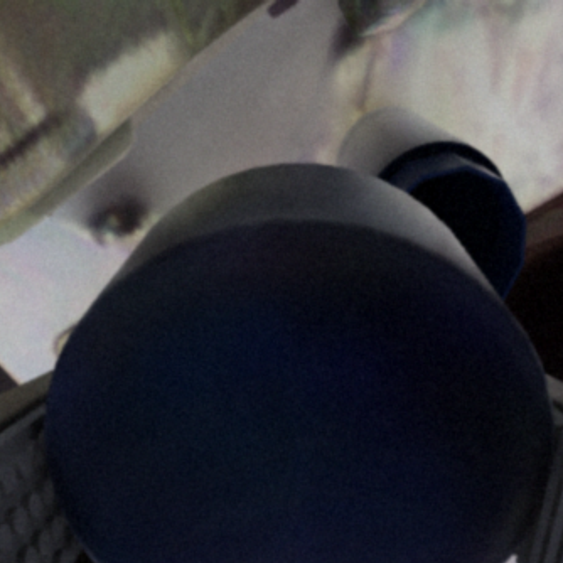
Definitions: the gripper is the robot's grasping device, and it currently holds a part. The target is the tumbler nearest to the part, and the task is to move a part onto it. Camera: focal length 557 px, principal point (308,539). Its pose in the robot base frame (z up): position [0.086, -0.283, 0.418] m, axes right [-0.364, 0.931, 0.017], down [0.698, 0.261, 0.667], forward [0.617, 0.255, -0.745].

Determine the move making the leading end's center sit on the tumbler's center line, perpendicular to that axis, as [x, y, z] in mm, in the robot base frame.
[-5.3, 58.2, 0.0]
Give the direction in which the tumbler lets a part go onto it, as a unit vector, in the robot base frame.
[0.00, 0.00, -1.00]
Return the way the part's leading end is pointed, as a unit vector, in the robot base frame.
[-0.01, 0.01, -1.00]
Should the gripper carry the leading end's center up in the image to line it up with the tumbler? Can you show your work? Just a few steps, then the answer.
Leading end at (301,385), tumbler at (447,258)
Gap along the axis ≈ 135.9 mm
Pushed straight on, it lands at (298,210)
Its miss has a component of 48.9 px up in the image
Scale that way ≈ 3.01 px/mm
Offset = 48.9 / 3.01 = 16.2 mm
So: No
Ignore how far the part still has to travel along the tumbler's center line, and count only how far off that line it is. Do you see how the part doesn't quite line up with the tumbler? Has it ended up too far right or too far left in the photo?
It's ended up too far left.
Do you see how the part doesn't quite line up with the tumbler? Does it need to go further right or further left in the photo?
It needs to go further right.
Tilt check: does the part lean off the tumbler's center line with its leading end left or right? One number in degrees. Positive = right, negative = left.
1
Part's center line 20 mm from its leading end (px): (300,447)
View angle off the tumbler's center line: 20°
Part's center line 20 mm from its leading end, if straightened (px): (302,447)
